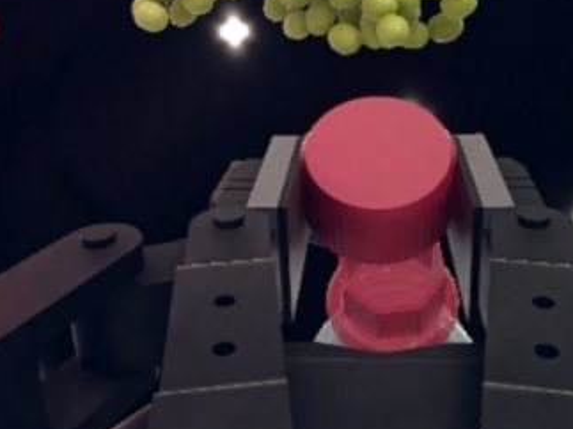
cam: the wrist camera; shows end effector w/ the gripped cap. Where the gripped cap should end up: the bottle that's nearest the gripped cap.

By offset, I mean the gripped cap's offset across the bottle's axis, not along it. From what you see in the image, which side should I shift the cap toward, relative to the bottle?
The right
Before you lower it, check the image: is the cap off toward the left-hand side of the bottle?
Yes
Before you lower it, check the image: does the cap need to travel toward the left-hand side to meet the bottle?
No
